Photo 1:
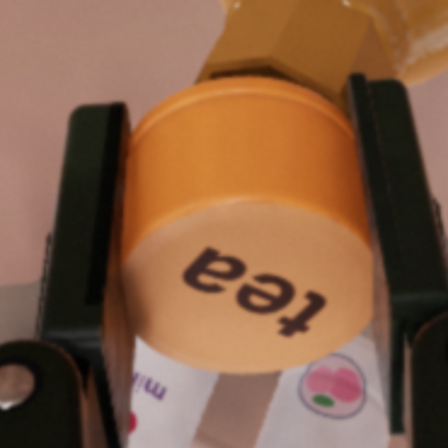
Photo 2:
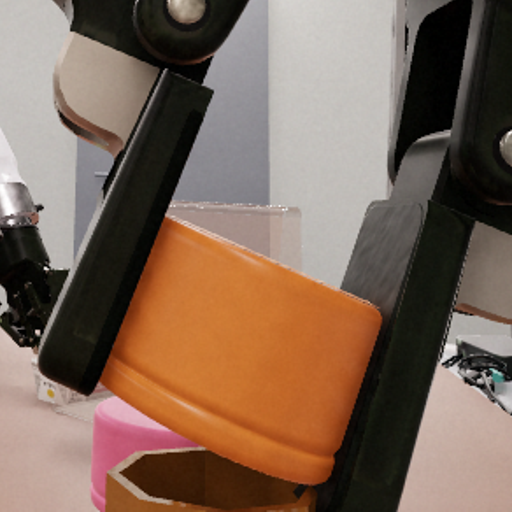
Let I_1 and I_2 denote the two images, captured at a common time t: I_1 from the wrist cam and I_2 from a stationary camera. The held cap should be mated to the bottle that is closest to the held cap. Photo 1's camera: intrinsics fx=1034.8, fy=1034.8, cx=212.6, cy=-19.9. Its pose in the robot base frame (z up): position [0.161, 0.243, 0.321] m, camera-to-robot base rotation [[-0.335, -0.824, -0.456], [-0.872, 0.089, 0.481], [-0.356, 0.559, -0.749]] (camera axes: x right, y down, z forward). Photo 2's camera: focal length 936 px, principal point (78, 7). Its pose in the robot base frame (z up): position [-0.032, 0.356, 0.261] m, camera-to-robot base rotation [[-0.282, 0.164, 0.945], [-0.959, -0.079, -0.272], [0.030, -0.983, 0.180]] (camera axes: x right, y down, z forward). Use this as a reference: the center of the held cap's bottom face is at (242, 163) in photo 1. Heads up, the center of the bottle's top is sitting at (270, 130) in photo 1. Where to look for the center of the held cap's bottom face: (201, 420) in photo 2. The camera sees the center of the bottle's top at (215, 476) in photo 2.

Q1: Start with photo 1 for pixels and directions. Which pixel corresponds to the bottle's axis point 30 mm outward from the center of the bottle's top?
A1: (186, 309)

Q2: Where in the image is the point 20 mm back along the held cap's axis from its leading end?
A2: (249, 289)

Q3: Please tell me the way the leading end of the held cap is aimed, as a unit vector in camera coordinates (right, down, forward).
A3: [-0.01, -0.57, 0.82]

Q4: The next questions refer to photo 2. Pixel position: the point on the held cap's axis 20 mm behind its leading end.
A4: (262, 263)

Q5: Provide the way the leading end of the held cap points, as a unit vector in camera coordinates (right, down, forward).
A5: [-0.40, 0.90, -0.16]

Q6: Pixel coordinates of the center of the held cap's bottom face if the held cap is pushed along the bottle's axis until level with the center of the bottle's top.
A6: (200, 477)

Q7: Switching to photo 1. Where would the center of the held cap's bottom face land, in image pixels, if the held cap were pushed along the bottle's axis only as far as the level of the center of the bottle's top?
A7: (258, 130)

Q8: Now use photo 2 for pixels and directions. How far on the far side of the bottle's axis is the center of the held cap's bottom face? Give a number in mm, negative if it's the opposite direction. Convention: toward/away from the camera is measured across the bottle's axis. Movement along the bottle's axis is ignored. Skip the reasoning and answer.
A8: -0.6

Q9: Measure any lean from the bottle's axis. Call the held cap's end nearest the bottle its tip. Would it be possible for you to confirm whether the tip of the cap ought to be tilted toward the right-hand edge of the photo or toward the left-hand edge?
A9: It ought to be tilted toward the right-hand edge.

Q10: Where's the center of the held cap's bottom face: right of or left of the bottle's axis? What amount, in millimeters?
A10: Left, 1.7 mm

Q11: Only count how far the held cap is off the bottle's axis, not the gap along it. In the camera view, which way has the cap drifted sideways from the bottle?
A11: To the left

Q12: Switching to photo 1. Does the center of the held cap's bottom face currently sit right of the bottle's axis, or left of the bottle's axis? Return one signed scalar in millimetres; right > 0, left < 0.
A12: -1.5

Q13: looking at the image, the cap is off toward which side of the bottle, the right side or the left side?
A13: the left side
